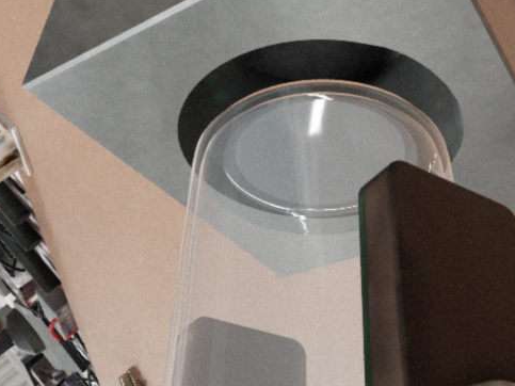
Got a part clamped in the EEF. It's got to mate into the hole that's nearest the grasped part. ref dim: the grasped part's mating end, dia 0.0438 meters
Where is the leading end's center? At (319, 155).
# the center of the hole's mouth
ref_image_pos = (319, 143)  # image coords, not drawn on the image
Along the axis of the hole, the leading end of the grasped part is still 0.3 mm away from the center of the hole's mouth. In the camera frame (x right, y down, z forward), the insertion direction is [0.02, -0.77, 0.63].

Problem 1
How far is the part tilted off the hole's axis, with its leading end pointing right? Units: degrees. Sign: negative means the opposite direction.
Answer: -1
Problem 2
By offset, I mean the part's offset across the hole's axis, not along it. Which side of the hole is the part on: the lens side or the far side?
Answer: the far side
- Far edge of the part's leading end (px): (320, 218)
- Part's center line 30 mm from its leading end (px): (324, 318)
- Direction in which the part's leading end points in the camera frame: [0.00, -0.77, 0.64]
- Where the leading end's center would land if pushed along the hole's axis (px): (319, 154)
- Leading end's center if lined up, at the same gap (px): (319, 144)
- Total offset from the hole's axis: 3.2 mm
